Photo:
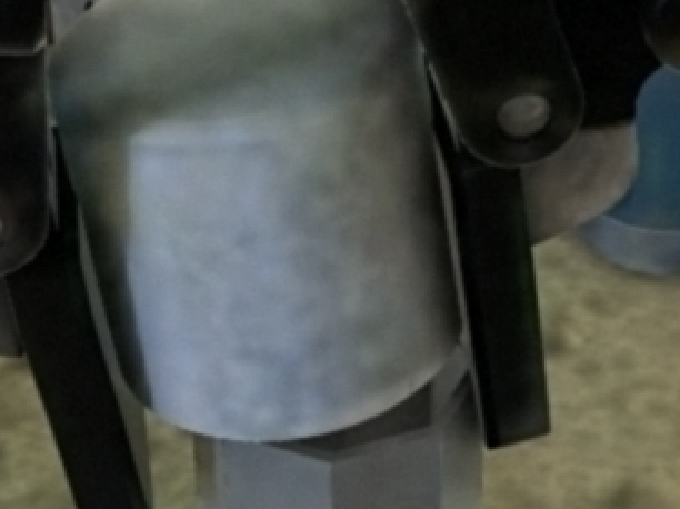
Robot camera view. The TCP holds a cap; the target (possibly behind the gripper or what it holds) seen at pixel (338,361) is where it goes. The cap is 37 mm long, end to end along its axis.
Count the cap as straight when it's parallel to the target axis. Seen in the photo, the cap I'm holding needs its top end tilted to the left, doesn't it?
No
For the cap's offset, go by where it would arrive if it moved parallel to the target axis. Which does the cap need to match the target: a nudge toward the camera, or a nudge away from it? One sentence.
It needs a nudge toward the camera.
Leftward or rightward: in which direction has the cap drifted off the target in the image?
Leftward
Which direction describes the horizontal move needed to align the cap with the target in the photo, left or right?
Right
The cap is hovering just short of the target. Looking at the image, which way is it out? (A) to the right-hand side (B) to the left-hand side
B
